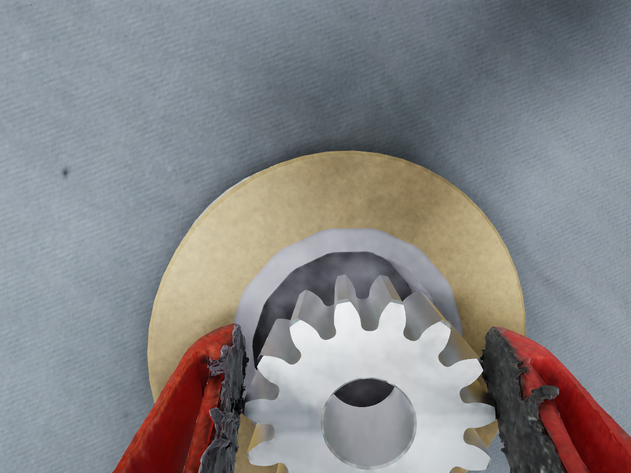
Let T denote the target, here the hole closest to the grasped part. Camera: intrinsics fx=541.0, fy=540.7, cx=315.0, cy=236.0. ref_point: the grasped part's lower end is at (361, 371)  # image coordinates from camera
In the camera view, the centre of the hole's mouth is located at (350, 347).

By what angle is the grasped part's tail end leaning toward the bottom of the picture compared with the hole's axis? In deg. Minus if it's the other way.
0
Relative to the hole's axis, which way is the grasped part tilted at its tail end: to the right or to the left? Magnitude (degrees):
left, 13 degrees
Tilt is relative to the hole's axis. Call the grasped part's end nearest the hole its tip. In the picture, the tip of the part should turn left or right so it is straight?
left
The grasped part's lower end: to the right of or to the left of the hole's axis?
right
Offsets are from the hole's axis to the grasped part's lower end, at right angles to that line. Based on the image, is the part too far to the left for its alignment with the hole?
No
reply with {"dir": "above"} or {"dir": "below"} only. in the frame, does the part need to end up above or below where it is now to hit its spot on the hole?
{"dir": "above"}
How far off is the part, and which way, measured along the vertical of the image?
3.8 mm toward the bottom
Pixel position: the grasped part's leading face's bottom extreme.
(360, 467)
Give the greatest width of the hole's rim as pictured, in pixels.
195 px
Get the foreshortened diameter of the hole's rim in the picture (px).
182 px
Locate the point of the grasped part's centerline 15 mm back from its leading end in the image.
(365, 399)
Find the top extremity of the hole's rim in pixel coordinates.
(350, 250)
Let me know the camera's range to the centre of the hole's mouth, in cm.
12.2 cm
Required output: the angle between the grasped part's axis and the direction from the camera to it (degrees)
19 degrees
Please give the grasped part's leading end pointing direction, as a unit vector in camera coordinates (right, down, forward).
[0.04, -0.09, 1.00]
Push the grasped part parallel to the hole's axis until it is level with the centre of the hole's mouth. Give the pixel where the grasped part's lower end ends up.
(354, 363)
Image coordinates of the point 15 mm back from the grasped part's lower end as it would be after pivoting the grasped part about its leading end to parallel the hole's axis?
(383, 398)
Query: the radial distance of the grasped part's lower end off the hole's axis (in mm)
4.0 mm
